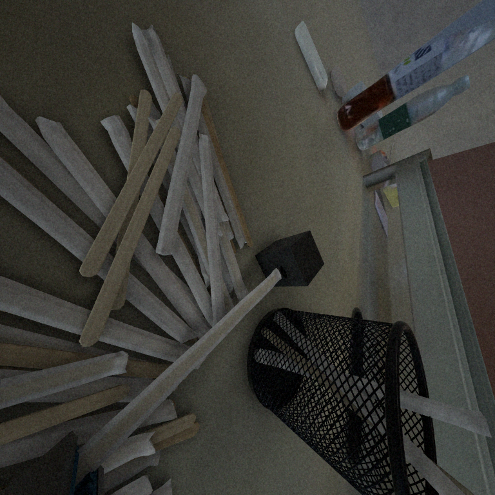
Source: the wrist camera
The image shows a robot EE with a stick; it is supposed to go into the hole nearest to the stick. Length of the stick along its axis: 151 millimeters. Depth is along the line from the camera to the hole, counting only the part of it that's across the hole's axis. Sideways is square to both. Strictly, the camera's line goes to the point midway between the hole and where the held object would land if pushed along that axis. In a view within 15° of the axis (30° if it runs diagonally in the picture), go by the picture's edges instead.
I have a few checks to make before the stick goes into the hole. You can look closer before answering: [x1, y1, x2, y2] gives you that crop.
[230, 230, 330, 330]
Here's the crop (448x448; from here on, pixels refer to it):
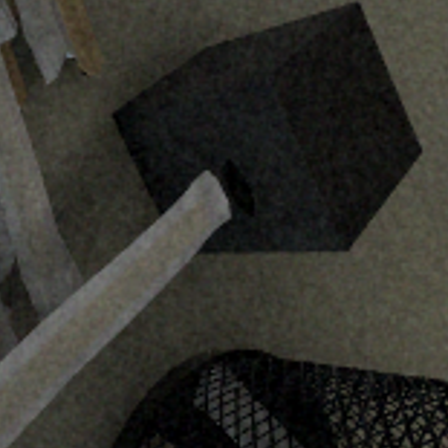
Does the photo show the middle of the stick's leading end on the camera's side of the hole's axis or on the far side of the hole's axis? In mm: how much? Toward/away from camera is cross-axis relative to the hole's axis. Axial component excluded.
Camera's side, 3.4 mm
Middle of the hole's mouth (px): (238, 187)
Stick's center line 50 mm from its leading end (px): (36, 370)
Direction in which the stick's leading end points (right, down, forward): [0.66, -0.41, 0.63]
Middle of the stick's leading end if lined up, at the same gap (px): (218, 207)
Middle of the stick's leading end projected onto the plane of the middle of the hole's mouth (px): (240, 172)
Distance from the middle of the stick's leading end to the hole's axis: 3.8 mm
